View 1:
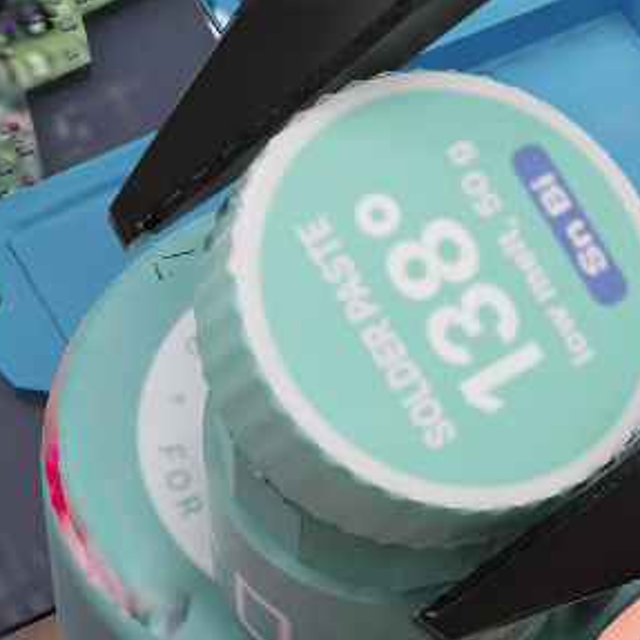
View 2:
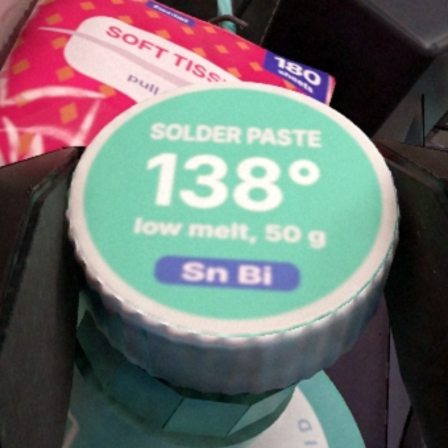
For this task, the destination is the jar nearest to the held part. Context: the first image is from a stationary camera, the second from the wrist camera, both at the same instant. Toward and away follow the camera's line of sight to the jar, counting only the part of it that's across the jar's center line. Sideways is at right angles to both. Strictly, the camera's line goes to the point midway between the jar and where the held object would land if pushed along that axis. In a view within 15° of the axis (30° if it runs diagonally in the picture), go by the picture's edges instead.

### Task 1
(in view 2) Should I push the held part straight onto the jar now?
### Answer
Not yet. Swing the held part's top 17° to the right and 13° further from the camera, pivoting on its lower end. Then push it straight on.
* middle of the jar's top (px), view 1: (403, 379)
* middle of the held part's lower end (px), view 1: (412, 329)
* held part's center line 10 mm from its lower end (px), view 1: (451, 293)
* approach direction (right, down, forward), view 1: [-0.10, 0.49, 0.86]
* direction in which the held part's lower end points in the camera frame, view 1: [-0.37, 0.25, 0.89]
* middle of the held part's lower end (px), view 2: (230, 251)
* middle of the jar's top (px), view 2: (209, 289)
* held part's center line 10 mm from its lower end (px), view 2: (231, 200)
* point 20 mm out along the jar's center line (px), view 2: (270, 192)
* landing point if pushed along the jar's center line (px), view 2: (206, 289)
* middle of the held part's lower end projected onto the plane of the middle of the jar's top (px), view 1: (407, 381)
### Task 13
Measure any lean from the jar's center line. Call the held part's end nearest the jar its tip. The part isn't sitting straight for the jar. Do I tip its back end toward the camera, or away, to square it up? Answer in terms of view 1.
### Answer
Away
